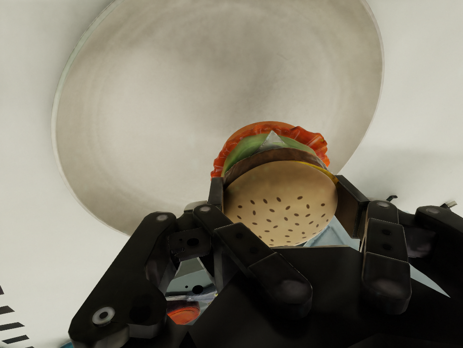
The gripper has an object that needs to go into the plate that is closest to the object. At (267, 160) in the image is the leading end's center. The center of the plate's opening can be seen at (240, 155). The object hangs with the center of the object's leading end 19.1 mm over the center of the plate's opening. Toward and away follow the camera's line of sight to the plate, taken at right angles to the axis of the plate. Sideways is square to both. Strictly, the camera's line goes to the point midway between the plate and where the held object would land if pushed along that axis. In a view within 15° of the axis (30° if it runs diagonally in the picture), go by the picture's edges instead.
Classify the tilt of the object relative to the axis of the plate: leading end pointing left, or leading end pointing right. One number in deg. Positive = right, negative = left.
13.7

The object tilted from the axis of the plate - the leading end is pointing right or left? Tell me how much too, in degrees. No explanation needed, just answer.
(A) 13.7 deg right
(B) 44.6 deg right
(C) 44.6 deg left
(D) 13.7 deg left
A

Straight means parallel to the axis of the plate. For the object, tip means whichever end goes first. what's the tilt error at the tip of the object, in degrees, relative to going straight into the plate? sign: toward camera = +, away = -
-10.5°

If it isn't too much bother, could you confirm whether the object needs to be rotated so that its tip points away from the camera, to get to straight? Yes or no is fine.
No

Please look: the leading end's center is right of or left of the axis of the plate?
Right

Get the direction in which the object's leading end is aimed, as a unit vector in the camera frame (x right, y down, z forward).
[-0.02, -0.67, 0.74]

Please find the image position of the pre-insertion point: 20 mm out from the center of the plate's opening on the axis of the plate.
(249, 172)

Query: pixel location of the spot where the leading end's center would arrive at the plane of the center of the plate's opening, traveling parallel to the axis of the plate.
(257, 144)

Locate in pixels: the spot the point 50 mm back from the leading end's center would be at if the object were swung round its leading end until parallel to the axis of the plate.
(300, 213)

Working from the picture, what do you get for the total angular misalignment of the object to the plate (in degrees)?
17.2 deg
